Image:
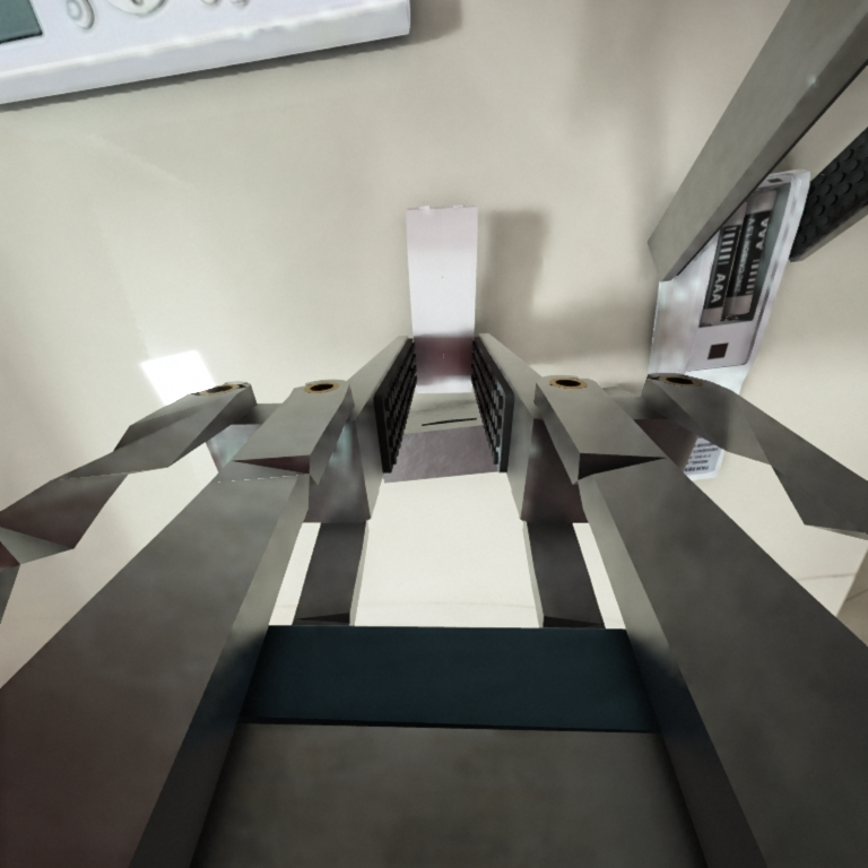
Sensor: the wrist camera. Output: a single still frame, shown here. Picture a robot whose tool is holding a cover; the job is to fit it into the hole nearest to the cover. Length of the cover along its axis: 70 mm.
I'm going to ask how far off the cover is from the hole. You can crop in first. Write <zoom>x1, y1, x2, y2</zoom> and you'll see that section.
<zoom>270, 120, 620, 470</zoom>
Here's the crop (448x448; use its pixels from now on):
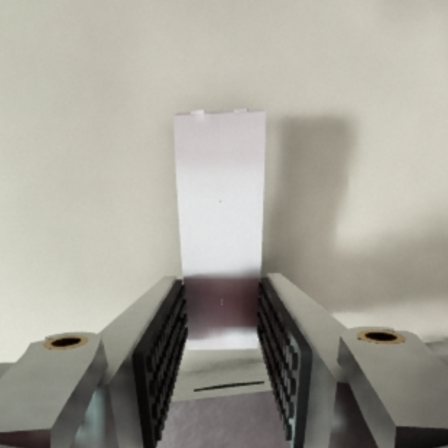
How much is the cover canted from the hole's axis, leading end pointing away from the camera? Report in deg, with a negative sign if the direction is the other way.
8
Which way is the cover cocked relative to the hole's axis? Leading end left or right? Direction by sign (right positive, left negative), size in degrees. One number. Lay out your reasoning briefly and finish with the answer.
Leading end at [222, 348]
50 mm back along its center line: [220, 191]
If it were straight, that would be at [202, 194]
The difference has a component of 17.4 px right
At about 3.25 px/mm, that's 17.4 / 3.25 = 5.4 mm
Its rear end leans asin(5.4 / 50) = 6° that way, so its leading end points left
Final answer: -6
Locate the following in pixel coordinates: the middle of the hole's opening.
[228, 385]
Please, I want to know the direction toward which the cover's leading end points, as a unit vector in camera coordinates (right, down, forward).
[0.03, 0.88, 0.48]
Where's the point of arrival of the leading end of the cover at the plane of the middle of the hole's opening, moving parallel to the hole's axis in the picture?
[227, 383]
